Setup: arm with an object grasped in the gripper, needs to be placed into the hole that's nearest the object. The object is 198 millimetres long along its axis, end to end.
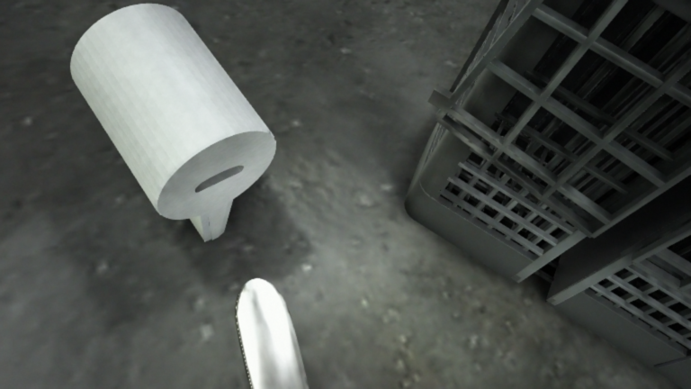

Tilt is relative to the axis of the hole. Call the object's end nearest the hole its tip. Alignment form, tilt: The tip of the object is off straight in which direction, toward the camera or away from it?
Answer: The tip is off straight by 6° away from the camera.
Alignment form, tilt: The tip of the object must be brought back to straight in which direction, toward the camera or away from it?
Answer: The tip must be brought back 6° toward the camera.
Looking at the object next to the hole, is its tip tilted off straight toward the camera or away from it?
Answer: Its tip is tilted off away from the camera.
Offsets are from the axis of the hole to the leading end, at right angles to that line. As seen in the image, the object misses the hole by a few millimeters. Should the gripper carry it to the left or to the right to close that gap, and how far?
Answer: To the right, 7.2 mm
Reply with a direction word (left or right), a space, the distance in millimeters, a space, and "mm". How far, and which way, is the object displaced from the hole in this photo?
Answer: left 7.2 mm
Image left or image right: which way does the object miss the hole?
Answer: Image left
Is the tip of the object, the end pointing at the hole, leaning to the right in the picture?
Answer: Yes
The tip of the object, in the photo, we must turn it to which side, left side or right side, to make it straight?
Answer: left
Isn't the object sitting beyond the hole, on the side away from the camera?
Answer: No
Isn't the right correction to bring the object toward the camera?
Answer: No
